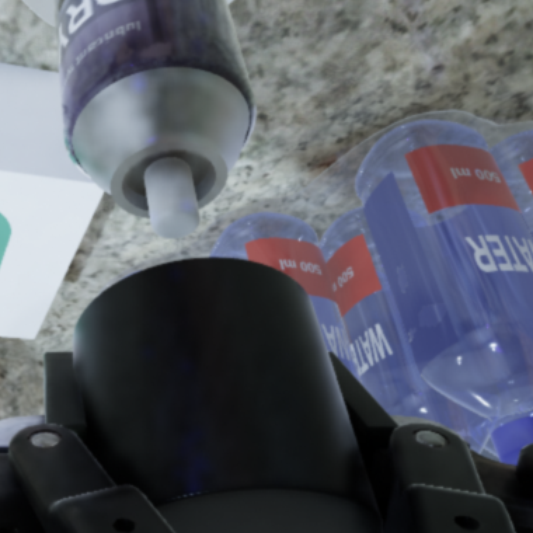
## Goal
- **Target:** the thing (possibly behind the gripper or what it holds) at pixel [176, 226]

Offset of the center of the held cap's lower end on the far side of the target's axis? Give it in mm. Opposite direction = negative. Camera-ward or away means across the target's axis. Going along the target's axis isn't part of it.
-4.9
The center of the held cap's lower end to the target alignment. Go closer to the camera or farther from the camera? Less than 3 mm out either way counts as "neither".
farther
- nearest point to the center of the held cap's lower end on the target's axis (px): (197, 347)
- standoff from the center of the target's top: 33.2 mm
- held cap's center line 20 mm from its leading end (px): (206, 419)
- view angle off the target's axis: 54 degrees
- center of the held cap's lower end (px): (192, 337)
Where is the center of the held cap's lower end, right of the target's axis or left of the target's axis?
left
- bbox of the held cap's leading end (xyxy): [72, 256, 313, 400]
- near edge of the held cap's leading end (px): (178, 259)
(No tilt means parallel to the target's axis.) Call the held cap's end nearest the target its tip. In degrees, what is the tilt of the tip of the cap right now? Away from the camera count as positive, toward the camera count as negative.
+8°
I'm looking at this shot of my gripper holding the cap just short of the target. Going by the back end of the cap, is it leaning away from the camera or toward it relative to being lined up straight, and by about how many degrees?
Toward the camera, 8°
